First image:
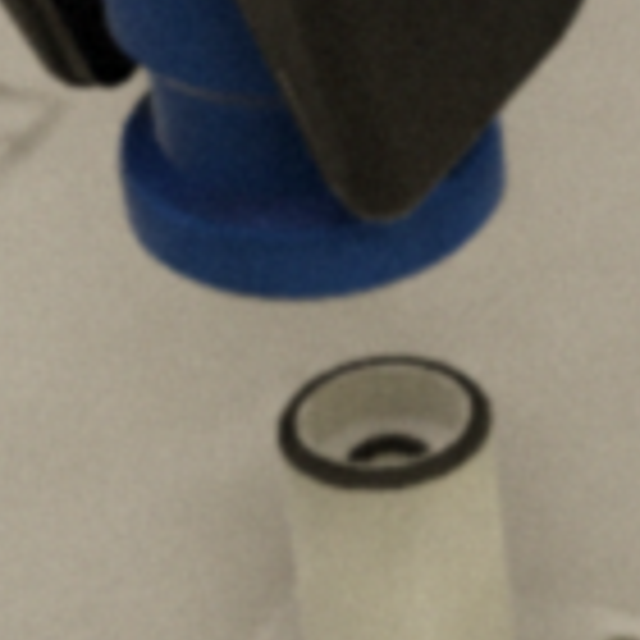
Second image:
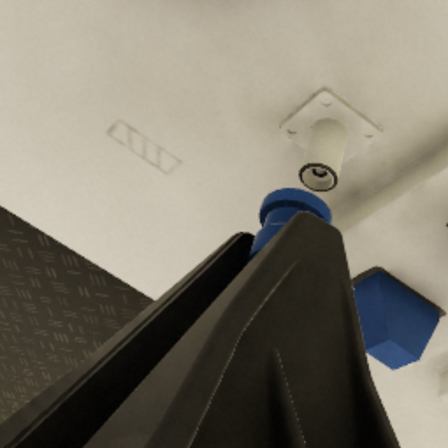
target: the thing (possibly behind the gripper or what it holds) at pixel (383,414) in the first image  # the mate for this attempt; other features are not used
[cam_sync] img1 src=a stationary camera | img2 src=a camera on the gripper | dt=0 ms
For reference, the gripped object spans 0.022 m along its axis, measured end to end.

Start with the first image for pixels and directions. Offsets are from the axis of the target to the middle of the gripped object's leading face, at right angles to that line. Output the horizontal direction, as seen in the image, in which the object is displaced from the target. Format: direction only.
left
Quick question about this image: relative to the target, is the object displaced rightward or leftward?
It's displaced leftward.
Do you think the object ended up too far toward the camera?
No
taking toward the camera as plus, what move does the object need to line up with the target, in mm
+2.6 mm
